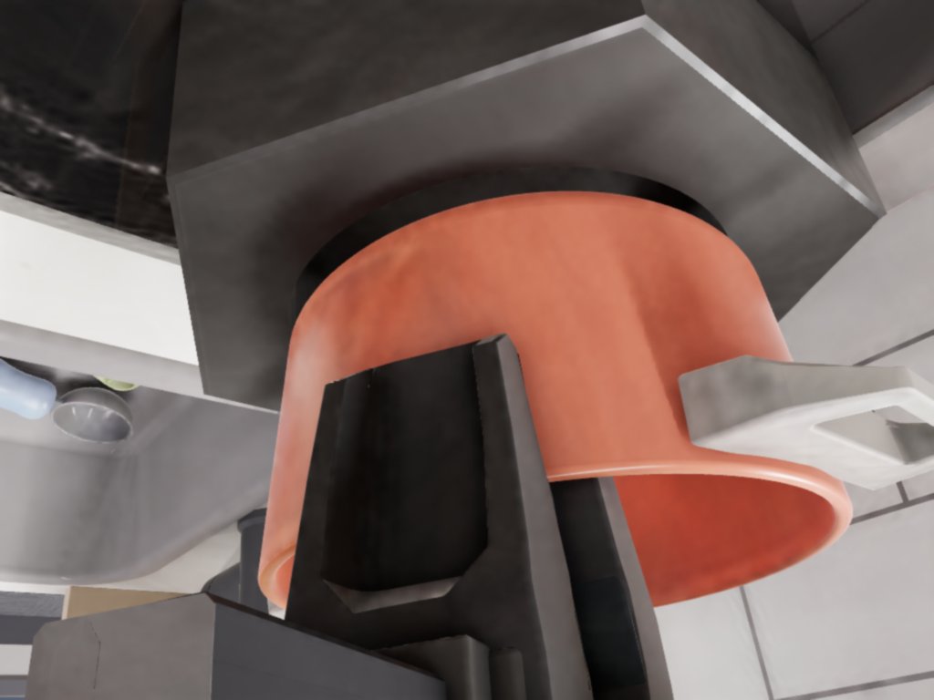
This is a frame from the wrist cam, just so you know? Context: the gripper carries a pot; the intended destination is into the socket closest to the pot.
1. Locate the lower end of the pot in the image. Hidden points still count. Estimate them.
(521, 327)
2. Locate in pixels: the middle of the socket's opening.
(511, 315)
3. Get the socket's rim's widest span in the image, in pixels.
447
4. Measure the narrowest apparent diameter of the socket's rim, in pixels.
234
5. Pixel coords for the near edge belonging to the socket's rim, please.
(487, 171)
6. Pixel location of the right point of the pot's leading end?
(740, 295)
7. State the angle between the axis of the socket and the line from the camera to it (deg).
59
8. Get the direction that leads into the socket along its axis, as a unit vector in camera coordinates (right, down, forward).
[-0.10, -0.87, 0.48]
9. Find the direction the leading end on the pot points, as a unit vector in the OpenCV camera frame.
[-0.09, -0.87, 0.48]
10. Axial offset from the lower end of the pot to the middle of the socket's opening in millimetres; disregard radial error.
8.6 mm
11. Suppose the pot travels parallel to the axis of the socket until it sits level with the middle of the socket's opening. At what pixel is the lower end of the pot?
(514, 286)
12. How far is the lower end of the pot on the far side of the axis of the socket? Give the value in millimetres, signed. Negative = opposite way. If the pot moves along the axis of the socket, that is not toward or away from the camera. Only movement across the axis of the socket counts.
-10.1
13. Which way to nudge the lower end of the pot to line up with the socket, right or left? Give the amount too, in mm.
1.4 mm left
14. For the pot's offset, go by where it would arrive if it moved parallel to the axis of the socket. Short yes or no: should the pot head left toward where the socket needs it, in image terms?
Yes
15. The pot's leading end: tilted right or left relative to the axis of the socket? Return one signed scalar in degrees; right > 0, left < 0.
+1
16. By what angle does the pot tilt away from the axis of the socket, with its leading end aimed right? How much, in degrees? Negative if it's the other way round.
+1
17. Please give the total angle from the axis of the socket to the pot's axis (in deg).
1
